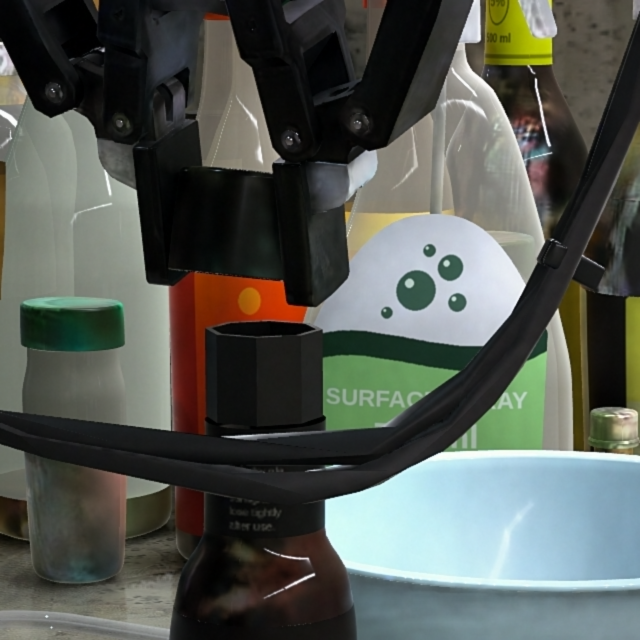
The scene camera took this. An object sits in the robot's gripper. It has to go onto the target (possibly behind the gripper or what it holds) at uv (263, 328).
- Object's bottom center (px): (236, 277)
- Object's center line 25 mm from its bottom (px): (248, 176)
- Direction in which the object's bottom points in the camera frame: [-0.11, 0.99, 0.01]
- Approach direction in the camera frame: [0.00, 0.99, 0.15]
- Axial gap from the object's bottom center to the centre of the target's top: 12.5 mm
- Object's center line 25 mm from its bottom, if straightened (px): (235, 175)
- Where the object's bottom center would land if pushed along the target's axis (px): (237, 327)
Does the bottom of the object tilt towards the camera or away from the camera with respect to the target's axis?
Towards
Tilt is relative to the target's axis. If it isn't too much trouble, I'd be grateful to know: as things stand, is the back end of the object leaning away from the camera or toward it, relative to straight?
Away
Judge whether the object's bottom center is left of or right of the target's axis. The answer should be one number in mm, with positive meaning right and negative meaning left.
-6.6
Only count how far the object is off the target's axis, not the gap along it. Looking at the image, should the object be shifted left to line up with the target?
No
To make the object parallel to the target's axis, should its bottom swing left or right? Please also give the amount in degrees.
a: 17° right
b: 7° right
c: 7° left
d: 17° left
b
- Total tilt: 10°
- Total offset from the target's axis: 7.2 mm
